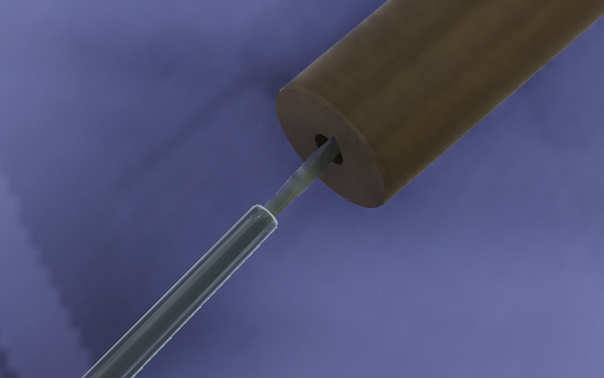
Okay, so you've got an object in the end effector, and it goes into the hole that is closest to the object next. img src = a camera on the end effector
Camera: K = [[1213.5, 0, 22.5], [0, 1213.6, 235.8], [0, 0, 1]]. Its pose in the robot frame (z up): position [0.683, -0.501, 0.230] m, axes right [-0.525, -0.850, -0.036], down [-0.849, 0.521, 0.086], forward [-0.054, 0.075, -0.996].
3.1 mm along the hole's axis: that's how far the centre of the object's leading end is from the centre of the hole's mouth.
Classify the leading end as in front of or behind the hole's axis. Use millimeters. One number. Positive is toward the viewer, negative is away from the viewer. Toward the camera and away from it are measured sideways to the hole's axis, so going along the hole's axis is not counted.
11.2
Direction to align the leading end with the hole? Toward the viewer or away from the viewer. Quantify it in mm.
Away, 11.2 mm
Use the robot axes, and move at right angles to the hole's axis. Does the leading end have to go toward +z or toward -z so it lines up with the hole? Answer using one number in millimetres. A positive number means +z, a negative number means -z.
-10.8
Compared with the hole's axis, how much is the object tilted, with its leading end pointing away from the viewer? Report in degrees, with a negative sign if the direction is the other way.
0
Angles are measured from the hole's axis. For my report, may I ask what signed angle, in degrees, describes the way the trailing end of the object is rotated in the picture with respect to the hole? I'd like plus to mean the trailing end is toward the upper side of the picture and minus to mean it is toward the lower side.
-5°
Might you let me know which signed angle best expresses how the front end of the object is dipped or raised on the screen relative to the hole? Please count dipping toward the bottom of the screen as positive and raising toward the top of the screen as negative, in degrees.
-5°
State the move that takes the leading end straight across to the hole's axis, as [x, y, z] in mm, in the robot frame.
[-1.9, 2.3, -10.8]
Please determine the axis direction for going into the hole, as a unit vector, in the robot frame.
[0.12, -0.97, -0.23]
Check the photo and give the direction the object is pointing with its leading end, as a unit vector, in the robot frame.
[0.21, -0.95, -0.24]
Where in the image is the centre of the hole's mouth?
[328, 149]
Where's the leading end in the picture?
[336, 143]
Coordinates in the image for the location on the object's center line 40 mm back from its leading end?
[137, 347]
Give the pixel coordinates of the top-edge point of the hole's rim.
[315, 134]
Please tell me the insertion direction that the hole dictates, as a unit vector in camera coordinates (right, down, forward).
[0.77, -0.63, 0.15]
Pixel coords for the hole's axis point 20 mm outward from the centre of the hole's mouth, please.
[228, 234]
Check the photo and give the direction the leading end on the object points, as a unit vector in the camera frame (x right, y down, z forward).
[0.71, -0.69, 0.16]
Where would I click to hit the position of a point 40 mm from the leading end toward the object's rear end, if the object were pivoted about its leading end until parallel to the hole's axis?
[119, 327]
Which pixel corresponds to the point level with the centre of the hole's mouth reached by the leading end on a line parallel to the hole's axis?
[352, 130]
